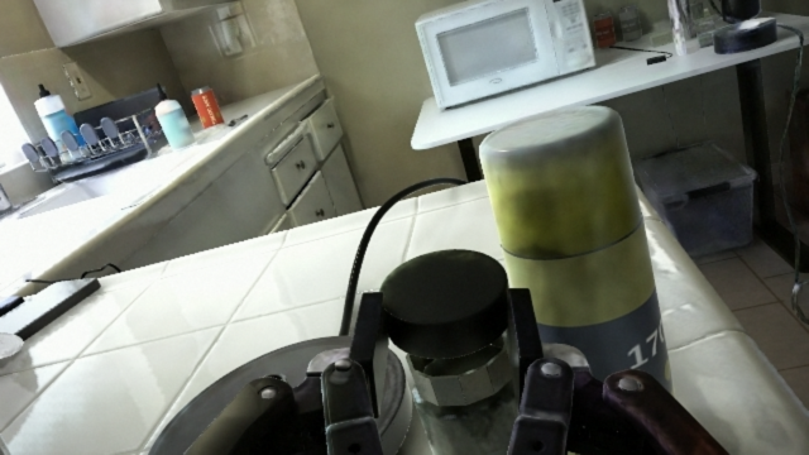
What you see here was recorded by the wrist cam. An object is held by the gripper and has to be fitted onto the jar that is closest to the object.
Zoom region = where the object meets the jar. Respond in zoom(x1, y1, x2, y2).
zoom(340, 215, 580, 455)
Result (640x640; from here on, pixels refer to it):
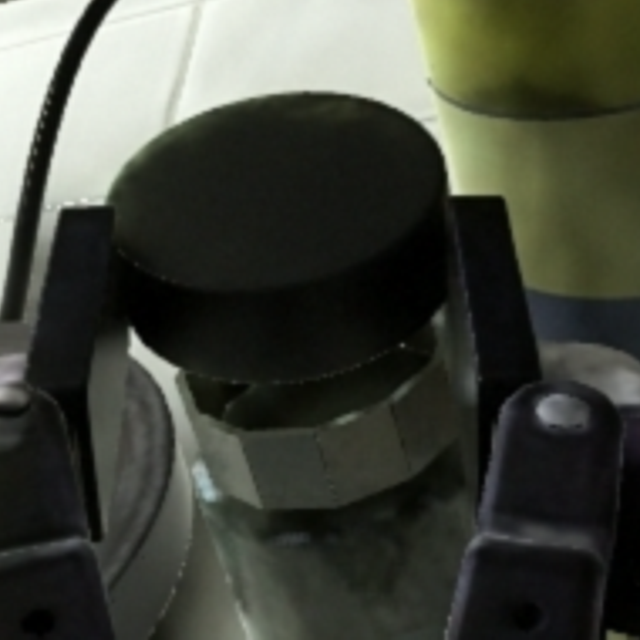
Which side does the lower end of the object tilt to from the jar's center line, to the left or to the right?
left
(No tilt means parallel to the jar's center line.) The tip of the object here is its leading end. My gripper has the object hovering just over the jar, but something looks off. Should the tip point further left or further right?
Further right.
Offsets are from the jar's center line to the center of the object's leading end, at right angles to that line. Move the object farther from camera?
Yes
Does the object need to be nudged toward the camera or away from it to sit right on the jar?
Away from it
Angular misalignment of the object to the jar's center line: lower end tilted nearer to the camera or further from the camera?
further
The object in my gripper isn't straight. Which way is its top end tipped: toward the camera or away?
Toward the camera.
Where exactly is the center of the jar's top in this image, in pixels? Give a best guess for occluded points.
(314, 348)
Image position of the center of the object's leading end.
(289, 272)
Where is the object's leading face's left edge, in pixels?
(123, 314)
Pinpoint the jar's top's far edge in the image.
(292, 281)
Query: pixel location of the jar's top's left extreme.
(176, 391)
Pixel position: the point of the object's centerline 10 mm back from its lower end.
(275, 210)
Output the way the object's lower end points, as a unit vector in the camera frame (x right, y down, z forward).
[0.21, 0.85, 0.47]
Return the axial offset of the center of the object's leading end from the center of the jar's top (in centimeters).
1.30
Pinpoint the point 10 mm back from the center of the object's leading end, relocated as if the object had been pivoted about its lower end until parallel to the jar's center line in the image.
(268, 206)
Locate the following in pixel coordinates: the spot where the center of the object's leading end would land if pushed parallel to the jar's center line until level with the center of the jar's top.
(315, 355)
